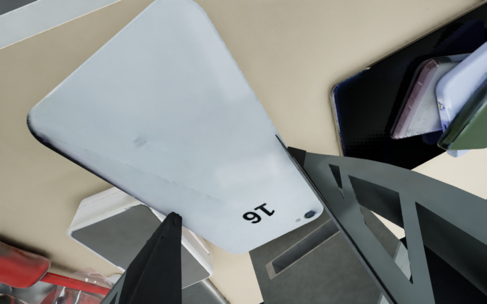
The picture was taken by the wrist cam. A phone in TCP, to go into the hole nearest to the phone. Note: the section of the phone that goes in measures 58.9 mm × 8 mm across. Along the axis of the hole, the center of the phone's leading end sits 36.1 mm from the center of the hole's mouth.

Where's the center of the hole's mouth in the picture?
[306, 244]

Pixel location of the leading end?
[277, 230]

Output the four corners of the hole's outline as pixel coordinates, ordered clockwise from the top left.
[271, 262], [338, 213], [347, 224], [276, 274]

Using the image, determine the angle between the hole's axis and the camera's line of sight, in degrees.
28°

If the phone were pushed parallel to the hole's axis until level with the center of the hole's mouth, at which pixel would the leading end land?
[305, 247]

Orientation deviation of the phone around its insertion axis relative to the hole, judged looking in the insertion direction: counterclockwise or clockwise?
clockwise

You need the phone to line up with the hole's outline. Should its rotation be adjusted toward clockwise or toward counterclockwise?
It should be adjusted toward counterclockwise.

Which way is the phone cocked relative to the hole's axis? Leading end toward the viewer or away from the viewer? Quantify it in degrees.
Away, 5°

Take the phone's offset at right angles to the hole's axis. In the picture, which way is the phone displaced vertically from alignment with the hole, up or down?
Down

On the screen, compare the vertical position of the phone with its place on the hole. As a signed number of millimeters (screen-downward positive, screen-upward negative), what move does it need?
-2 mm
